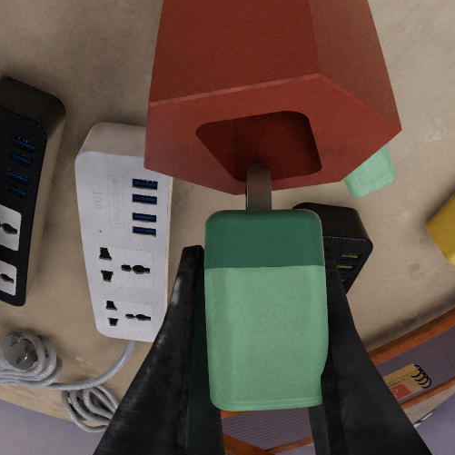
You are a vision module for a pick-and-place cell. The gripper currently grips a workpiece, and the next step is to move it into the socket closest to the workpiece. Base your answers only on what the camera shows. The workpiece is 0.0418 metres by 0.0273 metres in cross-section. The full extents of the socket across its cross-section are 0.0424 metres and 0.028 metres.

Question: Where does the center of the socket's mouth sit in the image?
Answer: (265, 153)
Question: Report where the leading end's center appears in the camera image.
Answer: (256, 172)
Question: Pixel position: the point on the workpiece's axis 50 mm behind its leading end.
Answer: (263, 352)
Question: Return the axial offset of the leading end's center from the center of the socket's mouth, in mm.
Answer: 2.9 mm
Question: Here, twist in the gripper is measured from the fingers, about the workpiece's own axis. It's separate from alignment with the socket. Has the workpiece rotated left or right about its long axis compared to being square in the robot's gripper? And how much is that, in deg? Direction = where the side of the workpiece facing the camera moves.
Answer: right, 7°
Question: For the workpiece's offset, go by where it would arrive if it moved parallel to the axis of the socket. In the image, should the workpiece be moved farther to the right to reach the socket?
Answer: Yes
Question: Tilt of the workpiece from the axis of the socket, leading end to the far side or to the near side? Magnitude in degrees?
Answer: near side, 1°
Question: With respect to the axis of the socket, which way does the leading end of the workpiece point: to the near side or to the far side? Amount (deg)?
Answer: near side, 1°
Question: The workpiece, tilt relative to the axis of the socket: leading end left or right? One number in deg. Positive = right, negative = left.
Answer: 1
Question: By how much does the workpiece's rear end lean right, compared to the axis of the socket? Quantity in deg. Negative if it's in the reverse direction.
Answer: -1
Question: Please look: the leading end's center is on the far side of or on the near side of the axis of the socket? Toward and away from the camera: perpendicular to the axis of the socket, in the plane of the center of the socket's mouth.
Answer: far side
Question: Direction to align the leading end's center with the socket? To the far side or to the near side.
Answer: near side
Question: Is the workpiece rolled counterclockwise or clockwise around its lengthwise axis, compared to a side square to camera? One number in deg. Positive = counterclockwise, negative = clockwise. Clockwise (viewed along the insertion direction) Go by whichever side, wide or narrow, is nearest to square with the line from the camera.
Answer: -4
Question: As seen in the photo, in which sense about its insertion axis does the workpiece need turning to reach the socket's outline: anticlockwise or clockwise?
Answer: anticlockwise
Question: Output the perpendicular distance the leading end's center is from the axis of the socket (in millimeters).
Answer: 7.0 mm
